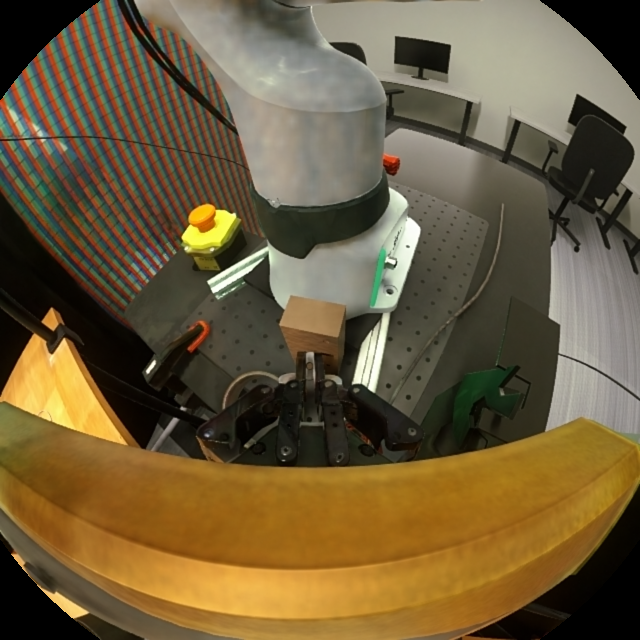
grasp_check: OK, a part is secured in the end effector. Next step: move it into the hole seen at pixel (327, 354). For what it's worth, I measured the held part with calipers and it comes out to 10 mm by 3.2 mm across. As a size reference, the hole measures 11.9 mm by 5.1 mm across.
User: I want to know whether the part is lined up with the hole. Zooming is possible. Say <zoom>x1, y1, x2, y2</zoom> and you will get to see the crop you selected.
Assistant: <zoom>270, 300, 370, 400</zoom>
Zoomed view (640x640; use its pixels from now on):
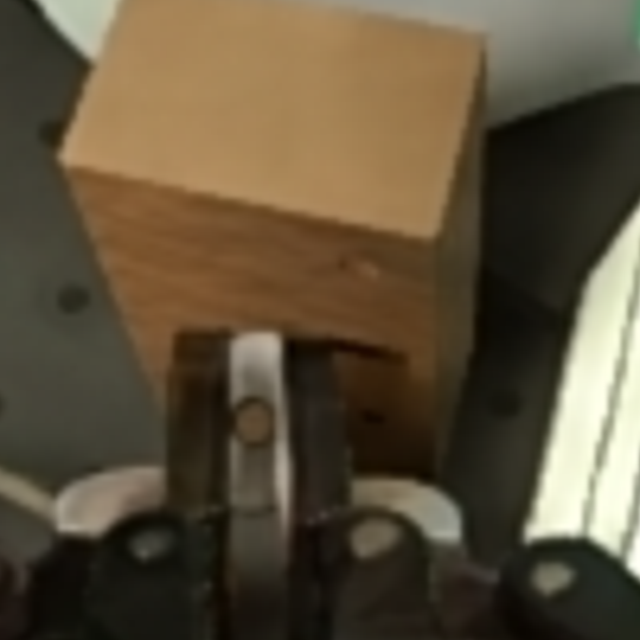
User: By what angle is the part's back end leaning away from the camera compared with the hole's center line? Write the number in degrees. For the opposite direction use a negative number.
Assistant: 16
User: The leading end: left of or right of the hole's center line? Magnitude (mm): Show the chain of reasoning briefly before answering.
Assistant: Leading end at [257, 331], hole at [366, 350]
Gap along the axis ≈ 7.2 mm
Pushed straight in, it lands at [272, 282]
Its miss has a component of 108.5 px left
Scale that way ≈ 7.39 px/mm
Offset = 108.5 / 7.39 = 14.7 mm
Answer: Left, 14.7 mm
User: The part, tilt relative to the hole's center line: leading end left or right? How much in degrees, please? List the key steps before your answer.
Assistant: Leading end at [257, 331]
20 mm back along its center line: [252, 485]
If it were straight, that would be at [215, 473]
The difference has a component of 37.5 px right
At about 7.87 px/mm, that's 37.5 / 7.87 = 4.8 mm
Its back end leans asin(4.8 / 20) = 14° that way, so its leading end points left
Answer: Left, 14 degrees
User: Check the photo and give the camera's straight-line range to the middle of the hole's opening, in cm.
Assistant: 23.9 cm
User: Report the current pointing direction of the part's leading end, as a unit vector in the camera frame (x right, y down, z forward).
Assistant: [0.03, -0.98, 0.22]
